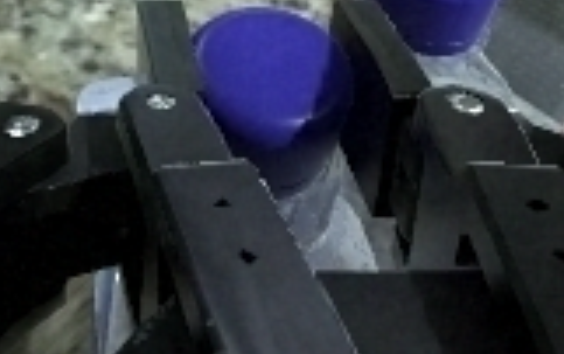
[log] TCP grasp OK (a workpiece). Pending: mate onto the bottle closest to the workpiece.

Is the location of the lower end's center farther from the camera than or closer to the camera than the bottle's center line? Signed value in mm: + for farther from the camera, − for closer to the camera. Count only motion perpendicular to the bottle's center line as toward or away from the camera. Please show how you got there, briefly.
Lower end at [250, 133], bottle at [285, 147]
Gap along the axis ≈ 4.5 mm
Pushed straight on, it lands at [246, 149]
Its miss has a component of 13.0 px closer to the camera
Scale that way ≈ 4.12 px/mm
Offset = 13.0 / 4.12 = 3.2 mm
So: -3.2
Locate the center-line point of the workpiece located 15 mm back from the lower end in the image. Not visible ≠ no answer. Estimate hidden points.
[265, 82]
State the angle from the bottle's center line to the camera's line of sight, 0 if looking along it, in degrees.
40
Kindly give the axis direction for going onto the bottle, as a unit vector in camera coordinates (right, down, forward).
[-0.05, 0.68, 0.73]
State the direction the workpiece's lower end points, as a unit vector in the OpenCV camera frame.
[-0.05, 0.64, 0.77]
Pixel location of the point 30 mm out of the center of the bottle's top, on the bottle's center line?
[320, 33]
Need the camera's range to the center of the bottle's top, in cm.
17.8 cm
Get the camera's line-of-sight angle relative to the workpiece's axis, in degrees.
37
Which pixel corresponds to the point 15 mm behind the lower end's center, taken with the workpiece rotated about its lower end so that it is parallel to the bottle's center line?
[265, 78]
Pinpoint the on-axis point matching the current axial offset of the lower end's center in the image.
[290, 131]
